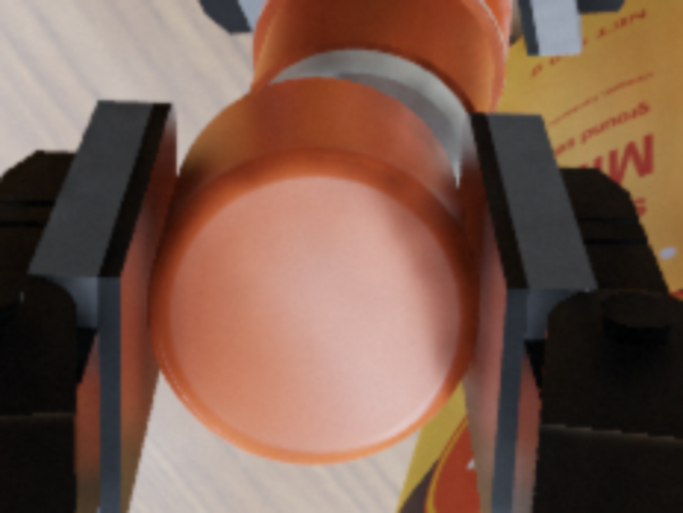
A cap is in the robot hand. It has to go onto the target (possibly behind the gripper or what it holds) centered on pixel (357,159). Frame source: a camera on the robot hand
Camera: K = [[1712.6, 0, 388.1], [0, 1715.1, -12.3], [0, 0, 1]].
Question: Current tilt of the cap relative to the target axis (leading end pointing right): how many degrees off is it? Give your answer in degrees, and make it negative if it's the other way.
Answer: -4
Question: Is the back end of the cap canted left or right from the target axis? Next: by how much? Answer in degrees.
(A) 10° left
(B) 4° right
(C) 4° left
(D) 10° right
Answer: B
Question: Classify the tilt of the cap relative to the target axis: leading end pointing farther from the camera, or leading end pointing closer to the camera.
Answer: farther
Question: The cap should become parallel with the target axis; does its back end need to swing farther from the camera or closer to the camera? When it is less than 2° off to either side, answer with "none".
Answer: farther
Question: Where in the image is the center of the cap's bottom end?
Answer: (316, 217)
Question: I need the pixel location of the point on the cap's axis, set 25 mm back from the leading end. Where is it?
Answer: (314, 317)
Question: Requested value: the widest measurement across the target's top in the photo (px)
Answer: 228 px
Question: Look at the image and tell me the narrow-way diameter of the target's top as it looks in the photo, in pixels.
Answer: 180 px
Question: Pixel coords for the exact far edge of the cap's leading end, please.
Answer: (290, 351)
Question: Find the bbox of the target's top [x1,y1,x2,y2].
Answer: [245, 64, 471, 248]
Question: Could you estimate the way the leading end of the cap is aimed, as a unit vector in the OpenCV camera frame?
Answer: [-0.03, -0.19, 0.98]
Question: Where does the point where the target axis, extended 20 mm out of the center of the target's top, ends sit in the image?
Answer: (328, 295)
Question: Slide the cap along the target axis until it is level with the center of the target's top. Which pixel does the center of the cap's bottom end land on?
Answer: (331, 156)
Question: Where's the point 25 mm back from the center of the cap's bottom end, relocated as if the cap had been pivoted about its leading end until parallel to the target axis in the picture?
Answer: (270, 410)
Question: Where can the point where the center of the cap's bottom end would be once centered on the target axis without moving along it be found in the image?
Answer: (344, 220)
